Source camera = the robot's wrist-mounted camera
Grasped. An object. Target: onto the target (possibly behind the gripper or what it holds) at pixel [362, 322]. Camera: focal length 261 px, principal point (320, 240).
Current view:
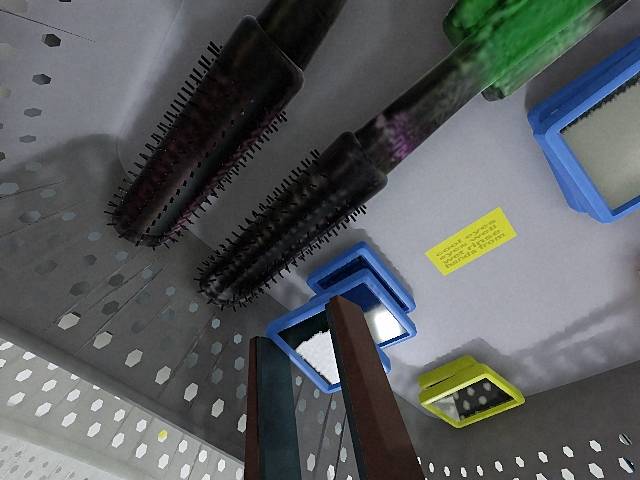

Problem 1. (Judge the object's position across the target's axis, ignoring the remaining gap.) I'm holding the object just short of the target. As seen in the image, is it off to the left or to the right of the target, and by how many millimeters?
To the left, 17 mm

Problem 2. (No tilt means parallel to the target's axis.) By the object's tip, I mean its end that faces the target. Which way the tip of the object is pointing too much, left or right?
It points too much to the right.

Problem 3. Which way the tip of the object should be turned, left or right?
It should be turned to the left.

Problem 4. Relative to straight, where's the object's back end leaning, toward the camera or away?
It's leaning toward the camera.

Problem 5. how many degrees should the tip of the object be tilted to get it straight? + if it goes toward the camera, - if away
+2°

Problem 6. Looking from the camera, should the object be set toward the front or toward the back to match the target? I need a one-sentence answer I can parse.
It should be set toward the back.

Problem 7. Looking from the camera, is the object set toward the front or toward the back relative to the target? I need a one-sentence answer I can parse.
It is set toward the front.
